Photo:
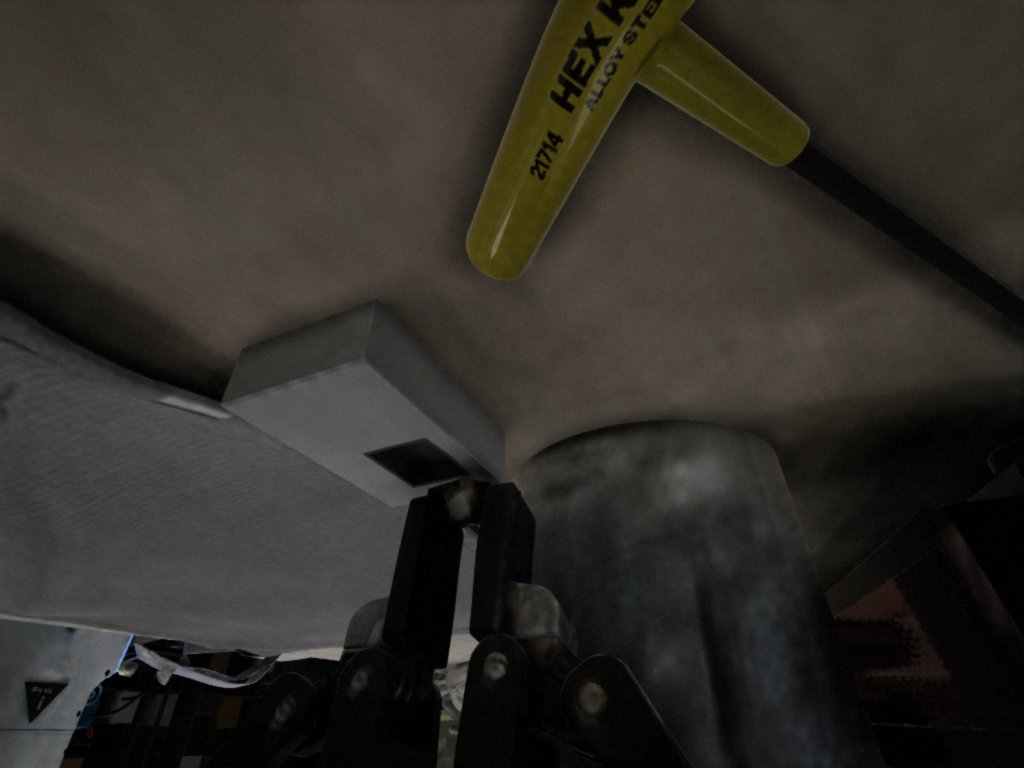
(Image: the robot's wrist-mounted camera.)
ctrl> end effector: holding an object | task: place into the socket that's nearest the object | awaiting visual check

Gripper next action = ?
Tilt the object's rear end 9° toward the viewer, pivoting on its leading end. Twist it 22° clockwise, as seen from its rear end. Shift the object 16.0 mm to the left and 1.8 mm toward the viewer. Then guide it straight in.
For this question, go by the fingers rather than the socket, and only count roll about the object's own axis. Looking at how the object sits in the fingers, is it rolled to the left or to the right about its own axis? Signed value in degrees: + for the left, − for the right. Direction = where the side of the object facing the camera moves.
27
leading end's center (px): [475, 489]
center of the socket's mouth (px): [420, 464]
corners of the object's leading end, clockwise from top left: [426, 488], [465, 475], [524, 490], [483, 501]
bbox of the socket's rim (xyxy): [368, 440, 468, 485]
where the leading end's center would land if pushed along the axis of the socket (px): [476, 470]
